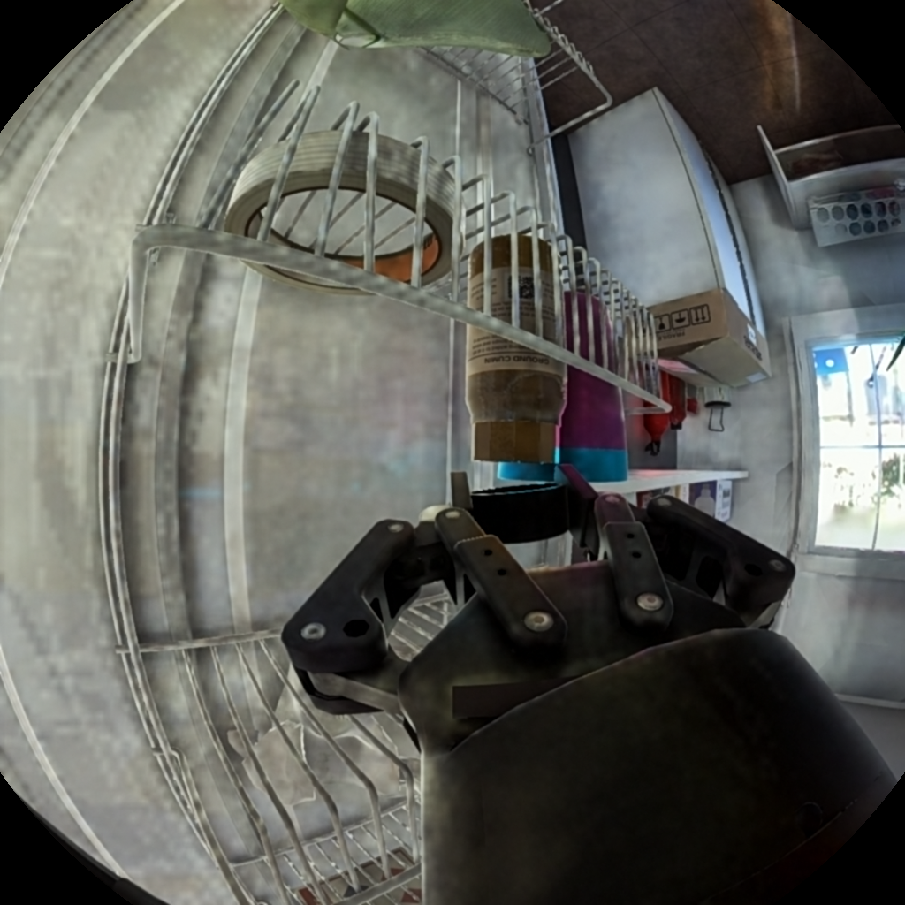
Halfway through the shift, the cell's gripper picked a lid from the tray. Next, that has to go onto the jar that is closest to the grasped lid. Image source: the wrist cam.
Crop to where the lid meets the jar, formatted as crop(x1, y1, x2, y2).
crop(430, 420, 610, 600)
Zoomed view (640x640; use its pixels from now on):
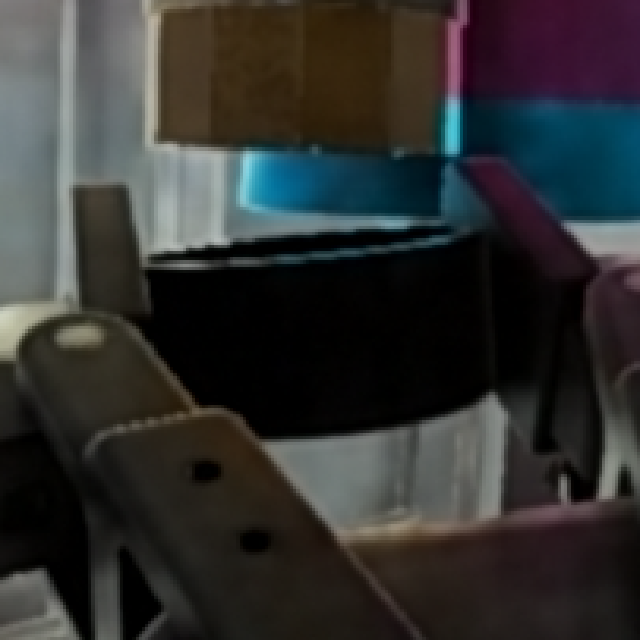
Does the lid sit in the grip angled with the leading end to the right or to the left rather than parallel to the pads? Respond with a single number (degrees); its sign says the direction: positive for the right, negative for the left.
-2
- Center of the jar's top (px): [302, 152]
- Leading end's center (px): [304, 244]
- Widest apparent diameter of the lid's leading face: 365 px
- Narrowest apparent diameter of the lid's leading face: 24 px
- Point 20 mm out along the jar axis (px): [296, 316]
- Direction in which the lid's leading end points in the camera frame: [-0.09, -0.99, 0.04]
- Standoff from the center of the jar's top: 1.1 cm
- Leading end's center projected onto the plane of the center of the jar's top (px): [307, 152]
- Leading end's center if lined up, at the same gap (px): [299, 242]
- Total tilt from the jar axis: 7 degrees
